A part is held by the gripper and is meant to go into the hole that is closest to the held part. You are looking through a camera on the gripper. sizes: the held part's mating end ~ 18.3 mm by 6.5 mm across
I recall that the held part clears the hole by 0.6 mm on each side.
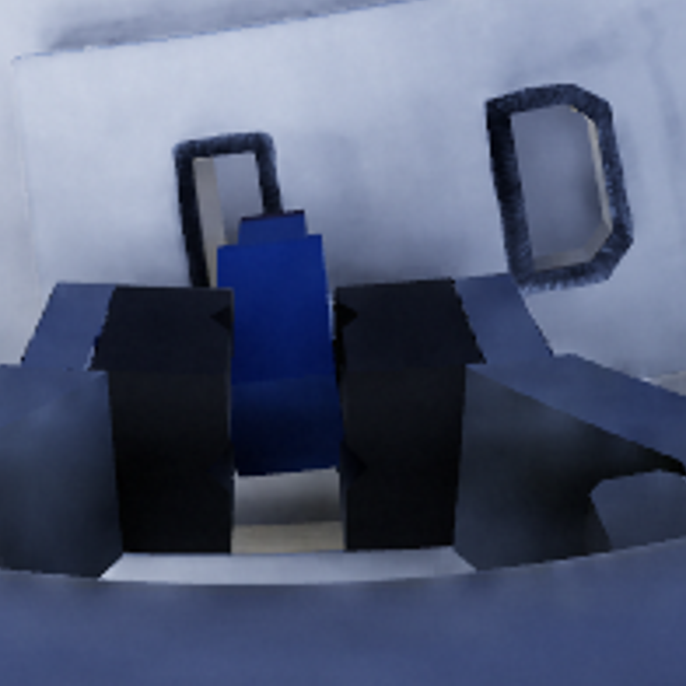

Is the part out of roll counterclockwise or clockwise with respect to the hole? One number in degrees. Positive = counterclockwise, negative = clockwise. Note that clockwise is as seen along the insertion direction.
-2

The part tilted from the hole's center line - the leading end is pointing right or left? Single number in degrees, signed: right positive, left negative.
-11

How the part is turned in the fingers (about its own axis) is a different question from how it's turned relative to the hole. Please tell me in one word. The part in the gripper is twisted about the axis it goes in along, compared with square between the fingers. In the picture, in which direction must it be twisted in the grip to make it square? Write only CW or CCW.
CW

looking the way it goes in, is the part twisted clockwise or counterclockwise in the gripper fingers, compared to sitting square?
counterclockwise

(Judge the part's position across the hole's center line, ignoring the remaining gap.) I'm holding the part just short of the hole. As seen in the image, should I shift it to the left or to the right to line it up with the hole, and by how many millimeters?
To the left, 7.8 mm

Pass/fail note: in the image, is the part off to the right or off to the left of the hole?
Off to the right

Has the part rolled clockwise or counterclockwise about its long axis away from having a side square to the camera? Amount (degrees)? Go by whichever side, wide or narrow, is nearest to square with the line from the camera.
counterclockwise, 7°

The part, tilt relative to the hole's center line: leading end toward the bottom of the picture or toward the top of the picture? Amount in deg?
up, 14°

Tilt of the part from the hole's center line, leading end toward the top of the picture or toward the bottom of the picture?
up

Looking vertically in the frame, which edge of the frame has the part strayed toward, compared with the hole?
The bottom edge
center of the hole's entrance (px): (234, 236)
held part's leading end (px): (284, 291)
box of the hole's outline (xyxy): [190, 150, 279, 318]
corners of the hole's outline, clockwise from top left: (190, 158), (255, 150), (279, 313), (213, 318)
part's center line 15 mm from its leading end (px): (285, 360)
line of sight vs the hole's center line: 16°
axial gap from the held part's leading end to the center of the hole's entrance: 10.8 mm
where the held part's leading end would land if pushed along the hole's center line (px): (302, 272)
